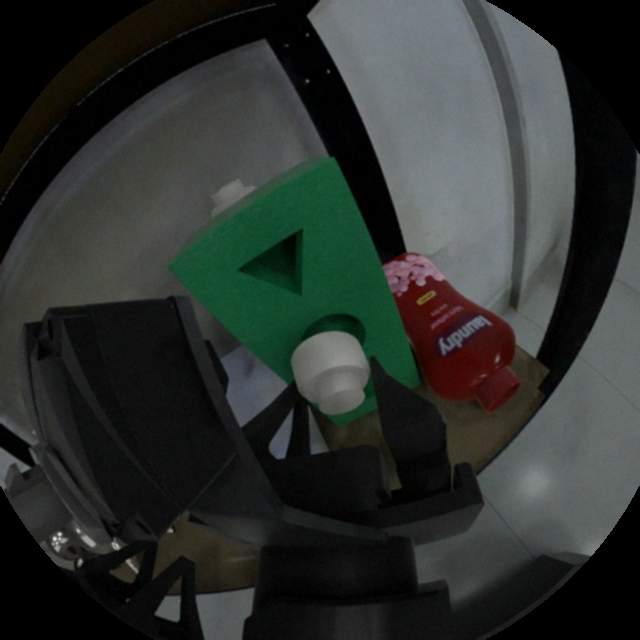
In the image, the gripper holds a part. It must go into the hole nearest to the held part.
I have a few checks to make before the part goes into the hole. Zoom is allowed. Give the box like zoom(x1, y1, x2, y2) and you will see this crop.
zoom(230, 280, 400, 450)
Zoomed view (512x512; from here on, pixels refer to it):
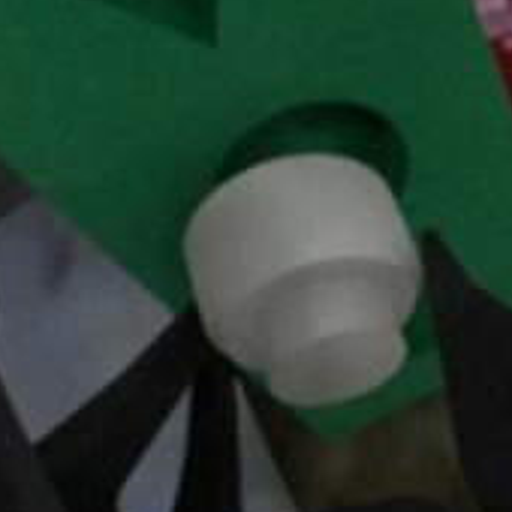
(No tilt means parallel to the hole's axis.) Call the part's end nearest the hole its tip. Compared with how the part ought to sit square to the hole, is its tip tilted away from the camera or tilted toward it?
Toward it
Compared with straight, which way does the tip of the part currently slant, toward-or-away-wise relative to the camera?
Toward the camera
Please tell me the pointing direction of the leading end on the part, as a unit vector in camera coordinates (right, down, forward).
[-0.24, -0.65, 0.72]
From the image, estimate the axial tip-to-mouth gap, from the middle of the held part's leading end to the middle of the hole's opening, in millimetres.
12.9
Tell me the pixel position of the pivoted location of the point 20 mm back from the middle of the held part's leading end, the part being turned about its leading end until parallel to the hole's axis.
[320, 308]
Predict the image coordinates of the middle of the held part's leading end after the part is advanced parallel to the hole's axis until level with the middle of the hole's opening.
[276, 194]
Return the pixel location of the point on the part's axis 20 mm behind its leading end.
[318, 312]
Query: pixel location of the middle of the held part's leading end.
[292, 235]
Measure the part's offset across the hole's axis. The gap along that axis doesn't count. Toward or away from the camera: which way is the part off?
Toward the camera
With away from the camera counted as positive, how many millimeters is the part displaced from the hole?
-2.6 mm
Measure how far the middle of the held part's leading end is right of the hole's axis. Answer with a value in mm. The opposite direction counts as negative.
-8.2
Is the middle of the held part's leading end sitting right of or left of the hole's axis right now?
left
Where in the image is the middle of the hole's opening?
[313, 187]
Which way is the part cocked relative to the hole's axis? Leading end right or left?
right
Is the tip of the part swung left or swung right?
It's swung right.
